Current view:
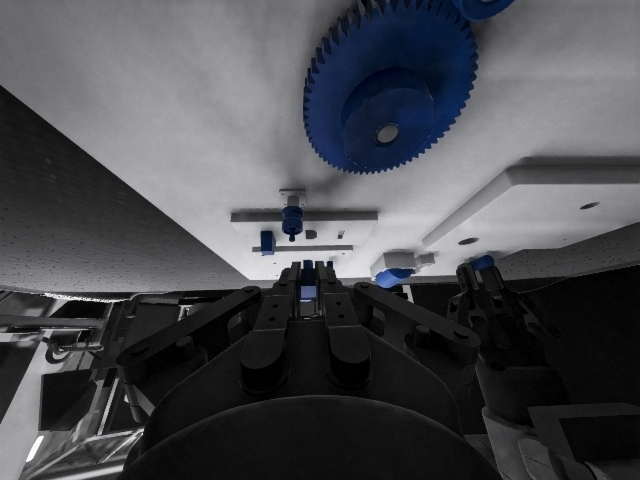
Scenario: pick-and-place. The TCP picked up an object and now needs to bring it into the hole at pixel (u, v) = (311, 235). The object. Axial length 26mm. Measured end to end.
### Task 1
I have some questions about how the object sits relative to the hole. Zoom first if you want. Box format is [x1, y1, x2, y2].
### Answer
[260, 220, 360, 320]
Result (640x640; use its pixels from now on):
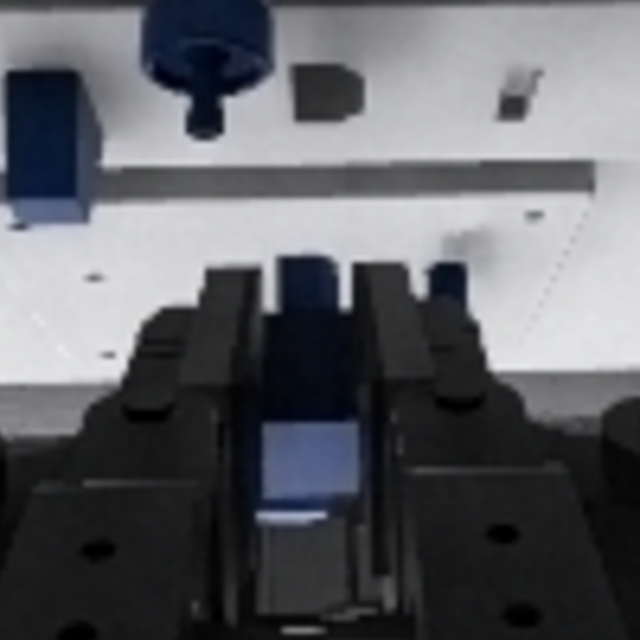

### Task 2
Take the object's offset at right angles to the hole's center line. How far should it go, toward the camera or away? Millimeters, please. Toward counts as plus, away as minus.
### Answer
+9.7 mm

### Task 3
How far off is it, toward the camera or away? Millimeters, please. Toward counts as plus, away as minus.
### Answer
-9.7 mm
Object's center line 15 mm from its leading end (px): (310, 383)
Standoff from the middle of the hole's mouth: 24.7 mm
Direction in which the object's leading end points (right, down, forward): [-0.06, -0.77, 0.64]
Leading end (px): (308, 287)
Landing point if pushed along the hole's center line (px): (306, 125)

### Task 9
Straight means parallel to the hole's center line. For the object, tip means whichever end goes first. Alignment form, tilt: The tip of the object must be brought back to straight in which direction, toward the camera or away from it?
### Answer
The tip must be brought back 15° toward the camera.
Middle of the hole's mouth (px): (326, 96)
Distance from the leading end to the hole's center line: 10.1 mm
